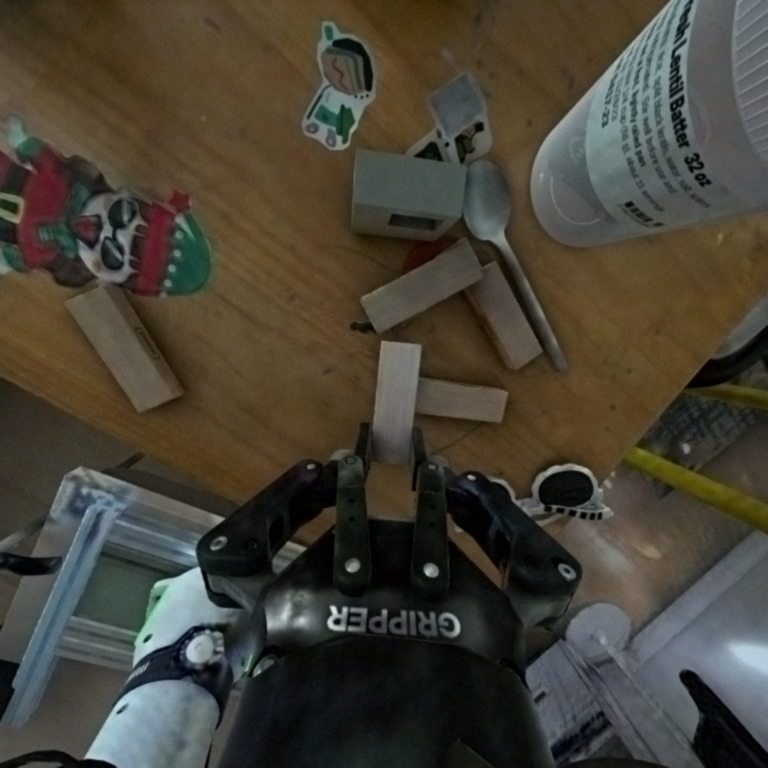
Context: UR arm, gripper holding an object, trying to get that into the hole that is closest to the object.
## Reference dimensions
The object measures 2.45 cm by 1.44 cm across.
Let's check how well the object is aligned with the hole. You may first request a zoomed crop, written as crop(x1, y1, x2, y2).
crop(250, 110, 590, 450)
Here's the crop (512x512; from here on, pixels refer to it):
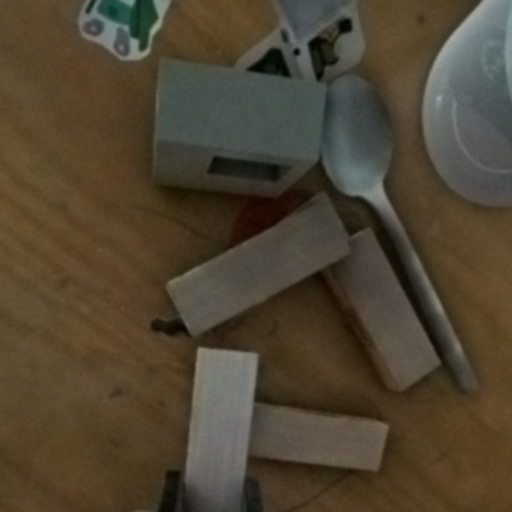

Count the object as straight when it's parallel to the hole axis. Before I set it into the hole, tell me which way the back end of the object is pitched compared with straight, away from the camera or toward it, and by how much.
Toward the camera by 4°

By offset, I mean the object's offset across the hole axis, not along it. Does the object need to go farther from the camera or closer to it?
Farther from the camera, by 3 mm.

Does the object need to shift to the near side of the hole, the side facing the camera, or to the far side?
far

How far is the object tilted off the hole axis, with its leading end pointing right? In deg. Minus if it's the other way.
+1

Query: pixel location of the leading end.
[227, 350]

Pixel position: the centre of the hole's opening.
[248, 170]

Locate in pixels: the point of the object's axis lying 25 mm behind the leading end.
[221, 410]

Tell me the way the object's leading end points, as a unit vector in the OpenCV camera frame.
[0.10, -0.99, -0.12]

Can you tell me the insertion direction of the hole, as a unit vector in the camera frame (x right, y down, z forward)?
[0.07, -0.98, -0.19]

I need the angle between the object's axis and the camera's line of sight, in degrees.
89

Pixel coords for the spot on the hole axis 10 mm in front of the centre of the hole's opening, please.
[245, 197]

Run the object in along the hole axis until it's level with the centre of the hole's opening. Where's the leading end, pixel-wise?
[243, 167]
